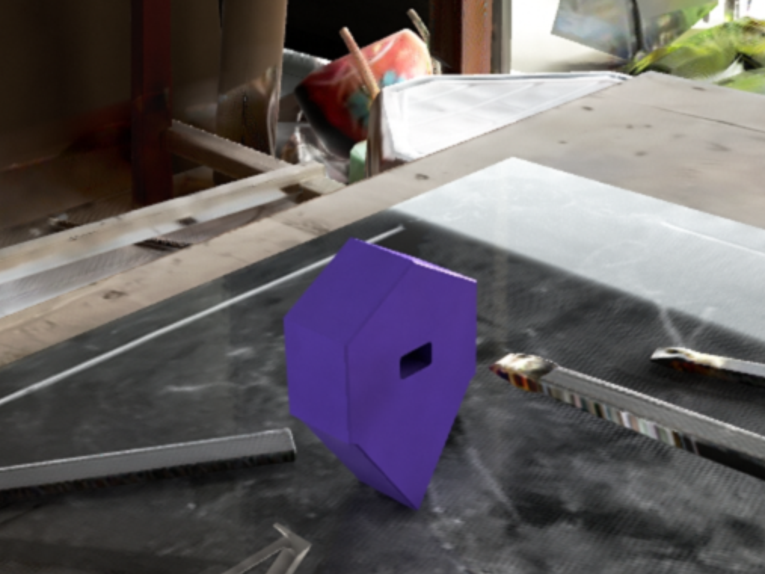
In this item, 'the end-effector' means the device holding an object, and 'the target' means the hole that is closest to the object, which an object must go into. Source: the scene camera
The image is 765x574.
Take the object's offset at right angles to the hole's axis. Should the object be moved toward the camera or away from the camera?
toward the camera
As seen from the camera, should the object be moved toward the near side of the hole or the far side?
near
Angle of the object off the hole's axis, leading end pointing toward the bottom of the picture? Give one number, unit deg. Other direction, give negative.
2
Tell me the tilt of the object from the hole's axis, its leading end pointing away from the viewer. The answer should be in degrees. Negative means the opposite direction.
-1
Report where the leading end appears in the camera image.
(499, 361)
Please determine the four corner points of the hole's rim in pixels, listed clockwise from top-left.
(399, 357), (431, 340), (432, 363), (400, 381)
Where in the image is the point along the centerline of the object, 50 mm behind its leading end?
(747, 452)
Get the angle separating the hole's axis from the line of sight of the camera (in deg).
53°
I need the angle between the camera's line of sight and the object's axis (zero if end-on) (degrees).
57°
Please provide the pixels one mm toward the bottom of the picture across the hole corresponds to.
5.3
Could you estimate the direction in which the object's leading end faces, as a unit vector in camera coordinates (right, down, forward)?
[-0.76, -0.27, 0.59]
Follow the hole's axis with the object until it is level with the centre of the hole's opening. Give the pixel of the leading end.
(435, 334)
